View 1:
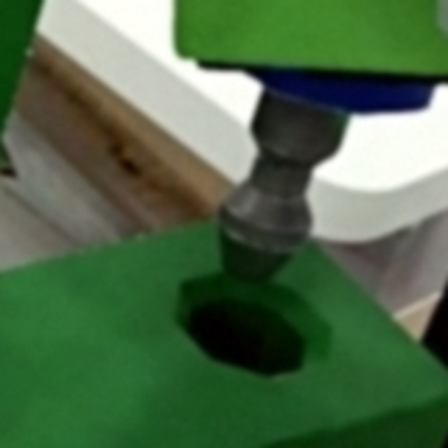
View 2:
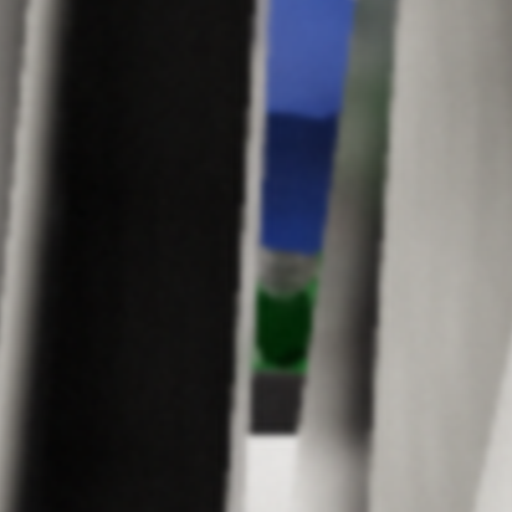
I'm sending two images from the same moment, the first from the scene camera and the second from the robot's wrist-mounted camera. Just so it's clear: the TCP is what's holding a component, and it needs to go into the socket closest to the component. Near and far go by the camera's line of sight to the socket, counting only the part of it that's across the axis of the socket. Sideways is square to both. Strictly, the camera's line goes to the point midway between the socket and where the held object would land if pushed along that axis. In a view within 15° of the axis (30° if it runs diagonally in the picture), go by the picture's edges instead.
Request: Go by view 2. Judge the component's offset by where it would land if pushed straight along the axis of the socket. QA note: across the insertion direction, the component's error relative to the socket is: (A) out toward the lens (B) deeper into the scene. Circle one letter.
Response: B
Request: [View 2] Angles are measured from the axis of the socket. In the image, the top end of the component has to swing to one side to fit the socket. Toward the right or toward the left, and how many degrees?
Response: Toward the left, 12°
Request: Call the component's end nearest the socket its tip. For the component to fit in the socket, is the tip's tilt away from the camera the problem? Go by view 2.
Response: No
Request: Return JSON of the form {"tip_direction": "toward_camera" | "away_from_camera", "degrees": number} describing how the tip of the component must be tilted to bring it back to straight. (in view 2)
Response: {"tip_direction": "away_from_camera", "degrees": 5}
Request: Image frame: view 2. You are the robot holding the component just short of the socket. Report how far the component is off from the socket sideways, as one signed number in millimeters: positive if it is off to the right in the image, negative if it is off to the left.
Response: +1 mm
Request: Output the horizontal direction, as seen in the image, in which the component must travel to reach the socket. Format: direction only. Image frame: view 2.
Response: left
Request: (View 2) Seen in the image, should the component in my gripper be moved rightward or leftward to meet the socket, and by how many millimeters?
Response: Leftward, 1 mm
